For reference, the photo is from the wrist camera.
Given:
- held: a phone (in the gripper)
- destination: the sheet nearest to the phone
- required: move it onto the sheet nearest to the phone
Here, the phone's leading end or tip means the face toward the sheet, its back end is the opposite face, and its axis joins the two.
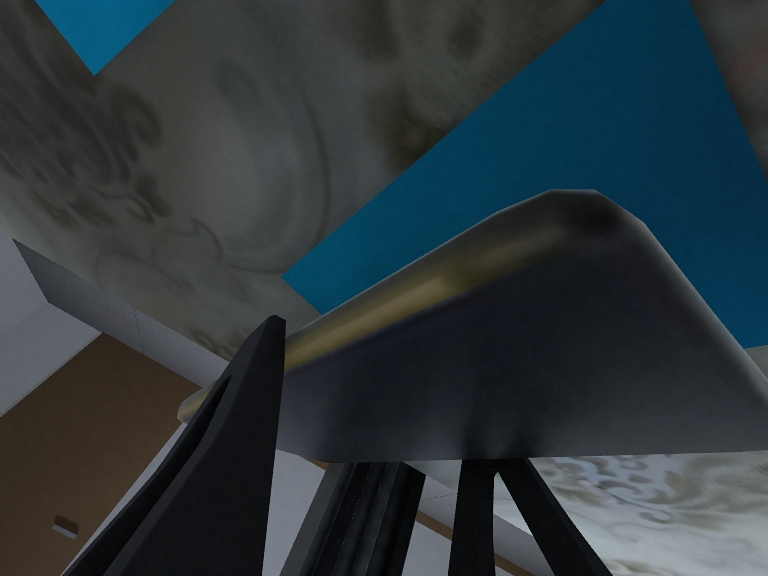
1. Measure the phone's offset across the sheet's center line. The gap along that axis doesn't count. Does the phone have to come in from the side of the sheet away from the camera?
Yes
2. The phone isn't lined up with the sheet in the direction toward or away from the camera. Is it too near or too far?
Too far
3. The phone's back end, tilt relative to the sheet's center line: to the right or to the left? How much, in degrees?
12° right
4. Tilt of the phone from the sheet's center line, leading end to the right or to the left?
left
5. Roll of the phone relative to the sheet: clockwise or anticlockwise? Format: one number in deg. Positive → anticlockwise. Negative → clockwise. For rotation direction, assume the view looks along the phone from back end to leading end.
1
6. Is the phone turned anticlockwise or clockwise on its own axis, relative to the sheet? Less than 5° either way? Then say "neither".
neither
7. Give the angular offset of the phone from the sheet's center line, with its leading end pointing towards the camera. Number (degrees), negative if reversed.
10
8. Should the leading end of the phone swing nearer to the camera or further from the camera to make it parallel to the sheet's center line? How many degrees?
10° further
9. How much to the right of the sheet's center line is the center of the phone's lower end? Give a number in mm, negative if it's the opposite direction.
-22
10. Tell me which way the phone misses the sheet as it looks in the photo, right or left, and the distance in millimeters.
Left, 22 millimeters
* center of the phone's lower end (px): [378, 400]
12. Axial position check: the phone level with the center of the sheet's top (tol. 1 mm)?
no
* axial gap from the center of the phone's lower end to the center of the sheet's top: 45 mm
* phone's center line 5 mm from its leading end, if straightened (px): [373, 415]
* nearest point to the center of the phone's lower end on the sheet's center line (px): [458, 405]
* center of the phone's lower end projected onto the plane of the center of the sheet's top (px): [416, 304]
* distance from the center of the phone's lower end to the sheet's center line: 26 mm
